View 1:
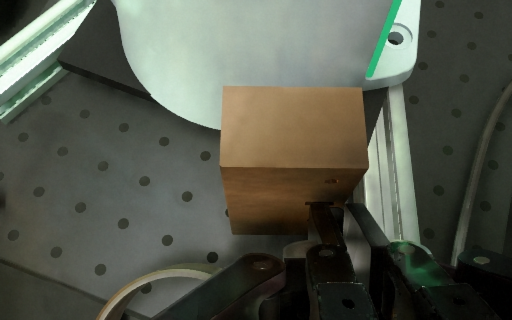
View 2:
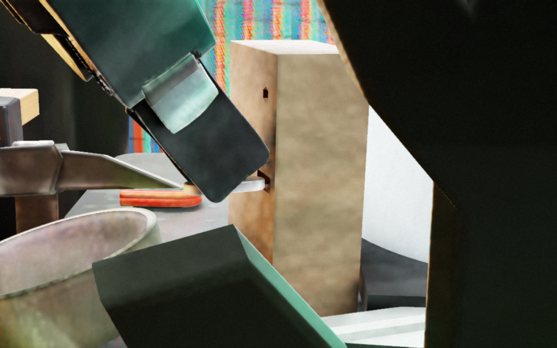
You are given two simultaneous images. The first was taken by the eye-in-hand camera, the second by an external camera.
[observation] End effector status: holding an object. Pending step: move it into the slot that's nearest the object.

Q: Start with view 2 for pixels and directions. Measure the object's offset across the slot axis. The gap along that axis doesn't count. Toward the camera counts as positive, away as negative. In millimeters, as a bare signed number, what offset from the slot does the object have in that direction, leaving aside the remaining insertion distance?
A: 5.2

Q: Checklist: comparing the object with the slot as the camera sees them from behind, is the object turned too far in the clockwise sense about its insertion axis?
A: No

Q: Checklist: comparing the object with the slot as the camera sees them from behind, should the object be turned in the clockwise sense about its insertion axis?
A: Yes

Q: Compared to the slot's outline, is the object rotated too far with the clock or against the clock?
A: against
